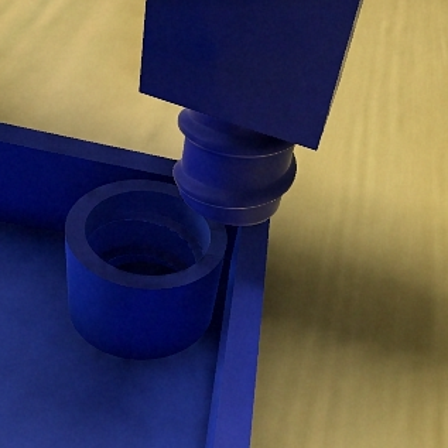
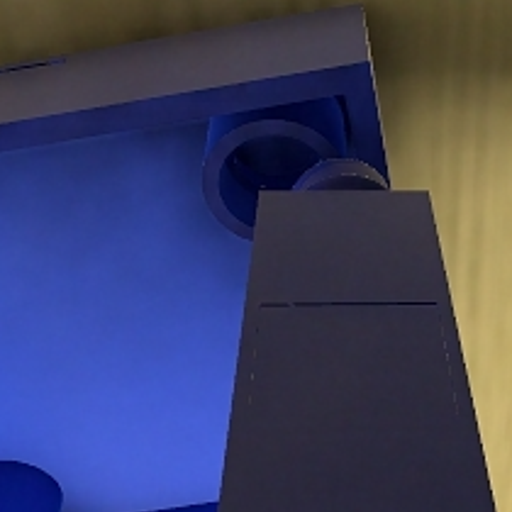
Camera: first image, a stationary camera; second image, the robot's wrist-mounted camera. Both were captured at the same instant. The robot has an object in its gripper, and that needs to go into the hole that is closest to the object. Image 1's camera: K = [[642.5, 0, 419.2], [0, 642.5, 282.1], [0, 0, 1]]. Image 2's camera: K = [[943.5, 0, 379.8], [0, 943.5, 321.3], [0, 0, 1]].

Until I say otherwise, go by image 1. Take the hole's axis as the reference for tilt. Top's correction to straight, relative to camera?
7° toward the camera.

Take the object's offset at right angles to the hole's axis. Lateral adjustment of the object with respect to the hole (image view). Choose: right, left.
Left

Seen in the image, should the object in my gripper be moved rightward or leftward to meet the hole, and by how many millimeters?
Leftward, 14.4 mm

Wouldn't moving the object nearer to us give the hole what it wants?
Yes

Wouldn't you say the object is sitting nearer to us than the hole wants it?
No

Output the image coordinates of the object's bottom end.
(229, 195)

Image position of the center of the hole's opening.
(149, 231)

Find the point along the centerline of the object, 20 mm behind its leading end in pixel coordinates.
(246, 109)

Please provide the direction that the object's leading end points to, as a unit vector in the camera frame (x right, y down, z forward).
[-0.34, 0.71, 0.61]

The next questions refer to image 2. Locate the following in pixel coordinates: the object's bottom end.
(341, 202)

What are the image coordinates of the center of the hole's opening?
(275, 185)

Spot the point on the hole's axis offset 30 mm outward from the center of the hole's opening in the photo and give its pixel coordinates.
(272, 268)

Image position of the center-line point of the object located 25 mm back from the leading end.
(343, 263)

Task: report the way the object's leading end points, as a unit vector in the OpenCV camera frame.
[-0.05, -0.55, 0.83]

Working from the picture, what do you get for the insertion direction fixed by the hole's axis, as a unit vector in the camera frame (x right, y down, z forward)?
[-0.06, -0.64, 0.76]

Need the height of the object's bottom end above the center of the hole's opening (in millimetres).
13.1 mm

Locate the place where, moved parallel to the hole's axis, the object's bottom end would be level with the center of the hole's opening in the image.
(339, 168)

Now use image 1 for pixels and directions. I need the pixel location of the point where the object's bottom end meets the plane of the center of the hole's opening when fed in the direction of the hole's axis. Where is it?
(221, 238)
